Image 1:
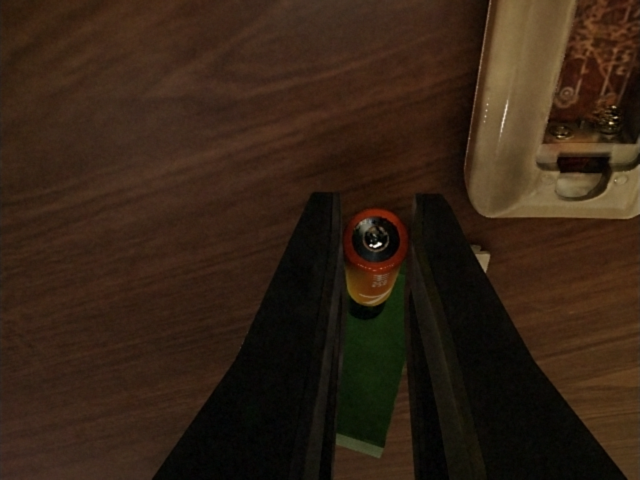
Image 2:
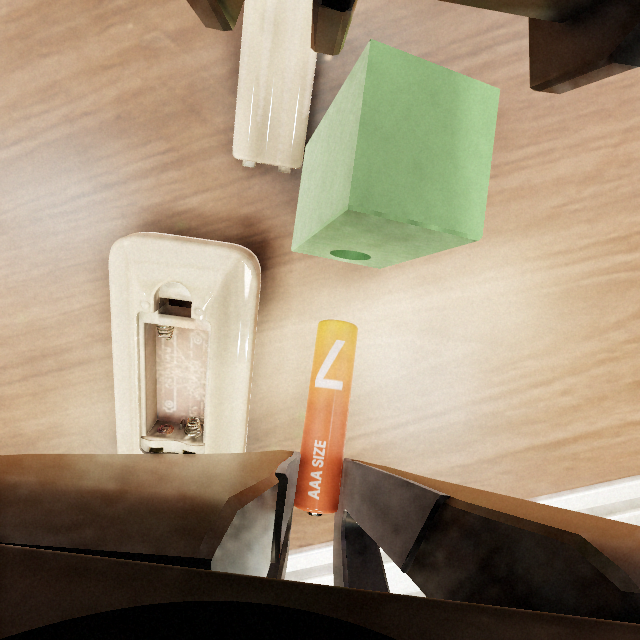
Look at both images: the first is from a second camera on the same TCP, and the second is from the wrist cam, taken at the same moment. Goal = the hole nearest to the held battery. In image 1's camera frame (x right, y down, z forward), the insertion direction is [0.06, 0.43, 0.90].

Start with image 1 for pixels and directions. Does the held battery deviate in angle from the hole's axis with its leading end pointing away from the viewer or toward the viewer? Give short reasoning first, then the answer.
Leading end at (369, 284)
30 mm back along its center line: (373, 256)
If it were straight, that would be at (372, 223)
The difference has a component of 31.4 px toward the viewer
At about 5.13 px/mm, that's 31.4 / 5.13 = 6.1 mm
Its back end leans asin(6.1 / 30) = 12° that way, so its leading end points away from the viewer
So: Away

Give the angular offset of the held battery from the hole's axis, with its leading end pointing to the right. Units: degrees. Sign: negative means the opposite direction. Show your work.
Leading end at (369, 284)
30 mm back along its center line: (373, 256)
If it were straight, that would be at (372, 223)
The difference has a component of 2.4 px to the right
At about 5.71 px/mm, that's 2.4 / 5.71 = 0.4 mm
Its back end leans asin(0.4 / 30) = 1° that way, so its leading end points to the left
So: -1

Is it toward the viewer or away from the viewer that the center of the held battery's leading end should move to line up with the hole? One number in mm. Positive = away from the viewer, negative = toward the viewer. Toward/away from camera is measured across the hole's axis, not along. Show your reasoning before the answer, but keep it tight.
Image 1: leading end at (369, 284), hole at (364, 299)
Image 2: leading end at (338, 324), hole at (350, 255)
Let g be the gap along the axis, d the offset away from image 1's camera, and s the offset to the right in image 1
s ≈ 1.0 mm
In image 1 it looks 3.4 mm out along the axis: 0.33 g + 0.94 d - 0.01 s = 3.4
In image 2 it looks 17.3 mm out along the axis: 0.98 g + 0.21 d - 0.02 s = 17.3
Solving: g = 18.3 mm, d = -2.8 mm
So: 2.8

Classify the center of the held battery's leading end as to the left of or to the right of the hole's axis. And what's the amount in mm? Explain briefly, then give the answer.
Leading end at (369, 284), hole at (364, 299)
Gap along the axis ≈ 18.4 mm
Pushed straight in, it lands at (368, 309)
Its miss has a component of 4.0 px to the right
Scale that way ≈ 3.92 px/mm
Offset = 4.0 / 3.92 = 1.0 mm
So: 1.0 mm right
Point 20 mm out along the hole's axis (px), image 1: (365, 269)
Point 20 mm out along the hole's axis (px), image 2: (340, 331)
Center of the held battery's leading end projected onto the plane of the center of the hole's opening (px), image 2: (347, 252)

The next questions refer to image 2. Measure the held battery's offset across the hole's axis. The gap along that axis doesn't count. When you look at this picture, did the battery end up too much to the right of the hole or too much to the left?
left
